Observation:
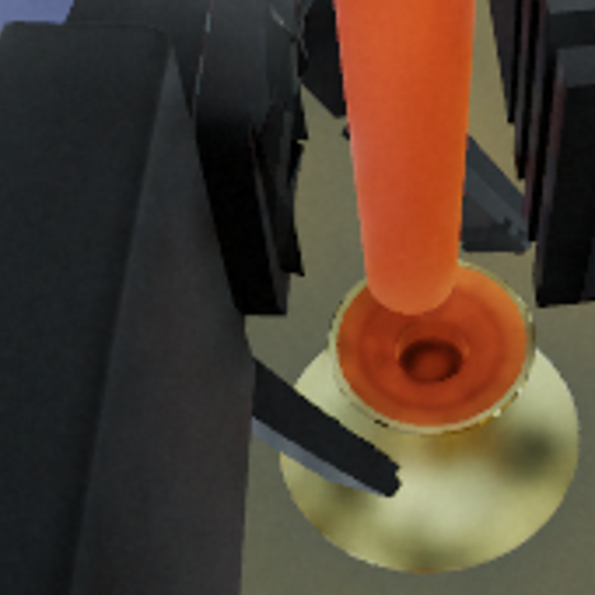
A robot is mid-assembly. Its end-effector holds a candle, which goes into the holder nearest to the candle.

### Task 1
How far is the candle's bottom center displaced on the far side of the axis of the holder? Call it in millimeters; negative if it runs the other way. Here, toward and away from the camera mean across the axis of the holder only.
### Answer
-6.6

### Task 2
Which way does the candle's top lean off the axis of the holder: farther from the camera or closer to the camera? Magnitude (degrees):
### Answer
Closer, 4°

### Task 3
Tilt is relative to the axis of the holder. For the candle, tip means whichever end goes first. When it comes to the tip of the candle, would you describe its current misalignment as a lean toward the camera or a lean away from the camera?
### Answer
Away

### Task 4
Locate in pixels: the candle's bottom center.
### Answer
(411, 276)

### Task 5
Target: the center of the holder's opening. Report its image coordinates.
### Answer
(431, 341)

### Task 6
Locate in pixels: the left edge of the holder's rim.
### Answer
(339, 341)

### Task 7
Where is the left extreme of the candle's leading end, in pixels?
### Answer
(367, 277)

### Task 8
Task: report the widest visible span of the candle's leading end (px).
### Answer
89 px

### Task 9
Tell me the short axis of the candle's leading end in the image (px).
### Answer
77 px

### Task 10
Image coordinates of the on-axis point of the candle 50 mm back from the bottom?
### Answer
(407, 92)

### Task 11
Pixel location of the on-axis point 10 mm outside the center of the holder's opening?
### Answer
(431, 321)

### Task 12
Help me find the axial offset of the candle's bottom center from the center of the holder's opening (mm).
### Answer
43.9 mm

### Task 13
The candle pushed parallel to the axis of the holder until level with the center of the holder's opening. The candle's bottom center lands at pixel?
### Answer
(414, 376)

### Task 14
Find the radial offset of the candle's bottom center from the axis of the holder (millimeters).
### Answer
7.2 mm
